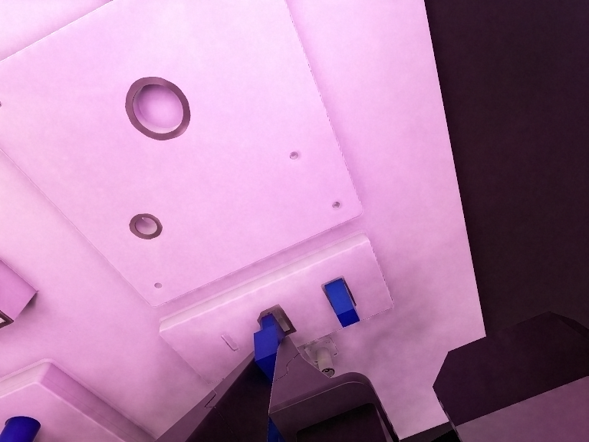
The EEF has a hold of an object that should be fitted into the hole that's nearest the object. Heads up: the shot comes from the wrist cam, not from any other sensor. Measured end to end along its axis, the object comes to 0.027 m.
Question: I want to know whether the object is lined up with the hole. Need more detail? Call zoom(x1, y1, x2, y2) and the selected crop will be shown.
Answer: zoom(230, 290, 330, 390)
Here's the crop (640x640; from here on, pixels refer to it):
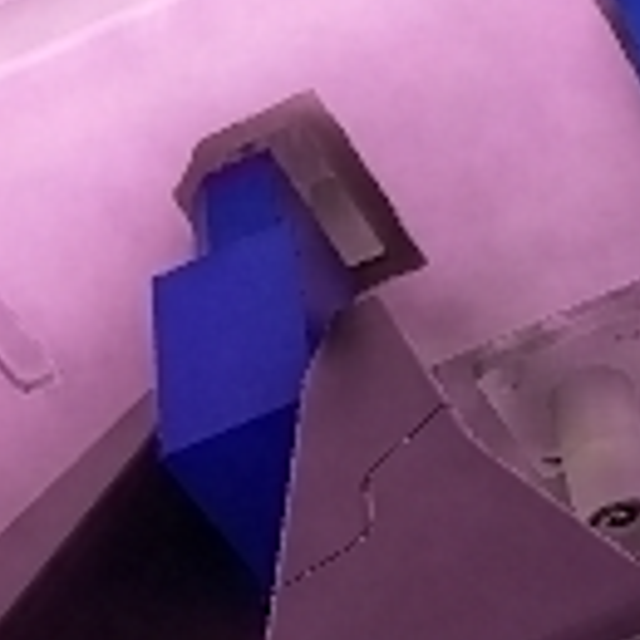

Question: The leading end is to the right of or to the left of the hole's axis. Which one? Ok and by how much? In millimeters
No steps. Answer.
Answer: 2.2 mm left

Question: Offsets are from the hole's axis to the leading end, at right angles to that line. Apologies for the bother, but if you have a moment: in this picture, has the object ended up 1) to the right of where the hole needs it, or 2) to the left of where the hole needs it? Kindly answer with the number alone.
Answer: 2

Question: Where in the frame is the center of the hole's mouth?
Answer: (292, 214)

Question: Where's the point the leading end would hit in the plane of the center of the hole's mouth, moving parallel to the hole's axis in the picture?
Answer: (266, 222)

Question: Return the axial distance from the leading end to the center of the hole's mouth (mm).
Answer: 0.7

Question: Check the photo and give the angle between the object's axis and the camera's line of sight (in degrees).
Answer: 47

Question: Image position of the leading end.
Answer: (267, 228)

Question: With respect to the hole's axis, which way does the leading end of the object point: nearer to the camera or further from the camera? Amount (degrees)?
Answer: 0°

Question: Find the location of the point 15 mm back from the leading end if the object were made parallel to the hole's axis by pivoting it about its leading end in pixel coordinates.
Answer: (283, 376)
